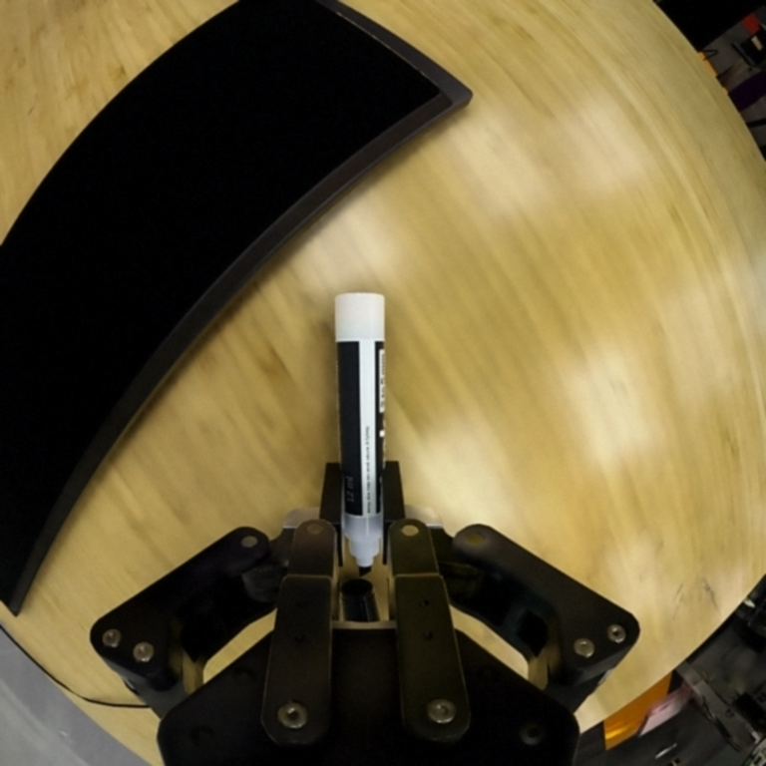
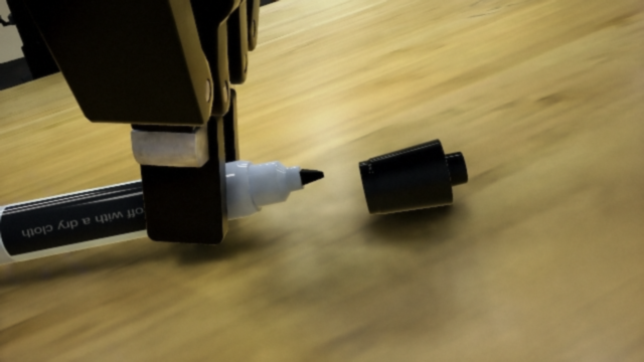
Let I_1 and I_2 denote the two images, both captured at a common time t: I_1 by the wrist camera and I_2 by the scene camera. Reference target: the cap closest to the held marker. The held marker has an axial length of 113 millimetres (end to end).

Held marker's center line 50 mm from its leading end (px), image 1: (359, 466)
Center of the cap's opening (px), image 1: (356, 587)
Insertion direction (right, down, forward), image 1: [0.09, 0.99, 0.10]
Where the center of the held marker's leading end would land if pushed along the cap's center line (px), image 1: (365, 593)
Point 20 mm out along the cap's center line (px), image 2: (294, 203)
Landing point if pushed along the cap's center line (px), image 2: (359, 165)
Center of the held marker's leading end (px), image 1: (363, 575)
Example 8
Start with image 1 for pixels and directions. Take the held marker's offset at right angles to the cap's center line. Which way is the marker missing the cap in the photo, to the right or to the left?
It's missing it to the right.
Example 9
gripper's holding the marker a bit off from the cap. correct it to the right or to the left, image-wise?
to the left
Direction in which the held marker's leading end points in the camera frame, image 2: [0.97, -0.19, -0.16]
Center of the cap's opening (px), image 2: (364, 188)
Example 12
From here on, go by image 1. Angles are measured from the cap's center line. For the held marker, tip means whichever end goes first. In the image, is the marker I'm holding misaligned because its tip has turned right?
No
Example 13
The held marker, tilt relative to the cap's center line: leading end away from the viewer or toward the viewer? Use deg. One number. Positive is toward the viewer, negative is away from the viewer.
0
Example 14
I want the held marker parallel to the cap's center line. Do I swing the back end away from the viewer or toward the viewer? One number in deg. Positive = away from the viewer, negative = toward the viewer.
0
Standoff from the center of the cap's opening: 0.010 m
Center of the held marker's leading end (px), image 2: (324, 173)
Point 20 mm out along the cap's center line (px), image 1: (350, 551)
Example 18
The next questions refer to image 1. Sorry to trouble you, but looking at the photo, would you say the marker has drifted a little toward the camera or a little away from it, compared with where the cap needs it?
toward
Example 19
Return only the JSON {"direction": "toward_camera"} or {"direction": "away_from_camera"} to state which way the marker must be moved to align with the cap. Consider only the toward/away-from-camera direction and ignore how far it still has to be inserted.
{"direction": "away_from_camera"}
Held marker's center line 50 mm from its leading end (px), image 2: (159, 205)
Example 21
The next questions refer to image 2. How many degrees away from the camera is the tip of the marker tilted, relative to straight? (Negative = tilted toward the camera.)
-5°
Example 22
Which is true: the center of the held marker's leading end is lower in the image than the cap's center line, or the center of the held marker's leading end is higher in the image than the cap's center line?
Higher
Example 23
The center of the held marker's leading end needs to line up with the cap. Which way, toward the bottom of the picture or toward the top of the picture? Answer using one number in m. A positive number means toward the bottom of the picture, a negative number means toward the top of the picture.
0.007
